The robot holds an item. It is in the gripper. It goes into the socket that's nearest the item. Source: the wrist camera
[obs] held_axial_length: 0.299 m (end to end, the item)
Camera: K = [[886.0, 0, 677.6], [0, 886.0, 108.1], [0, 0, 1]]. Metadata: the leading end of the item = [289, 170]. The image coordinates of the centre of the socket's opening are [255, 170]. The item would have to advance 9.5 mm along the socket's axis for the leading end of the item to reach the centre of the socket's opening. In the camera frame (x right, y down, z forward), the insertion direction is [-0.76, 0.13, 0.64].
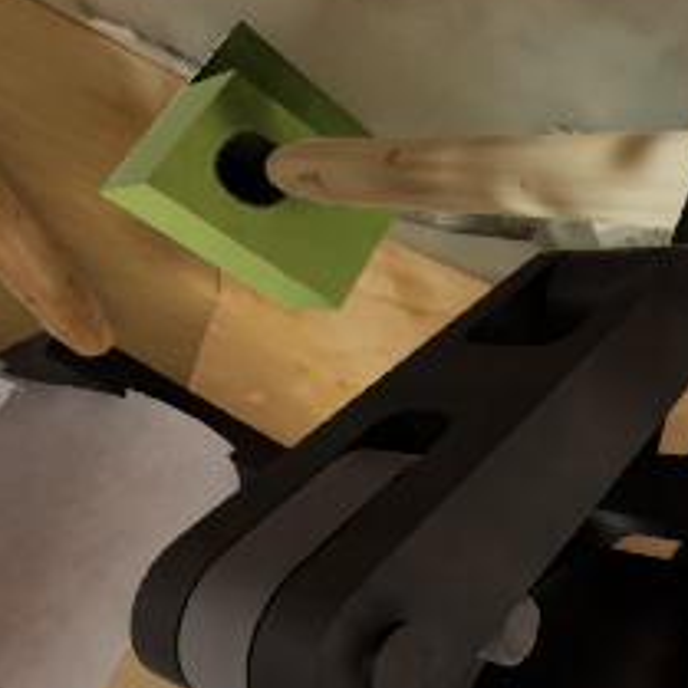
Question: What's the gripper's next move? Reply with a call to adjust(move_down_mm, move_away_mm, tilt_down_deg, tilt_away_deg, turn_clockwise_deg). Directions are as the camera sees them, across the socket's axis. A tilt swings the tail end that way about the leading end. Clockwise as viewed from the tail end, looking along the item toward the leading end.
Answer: adjust(-1.7, -6.0, -5, 0, 0)
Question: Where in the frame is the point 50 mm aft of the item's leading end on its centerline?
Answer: [379, 171]
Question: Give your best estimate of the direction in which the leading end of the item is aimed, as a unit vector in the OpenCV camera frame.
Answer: [-0.77, 0.03, 0.64]
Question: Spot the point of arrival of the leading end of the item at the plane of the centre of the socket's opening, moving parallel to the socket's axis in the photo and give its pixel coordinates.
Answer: [275, 172]
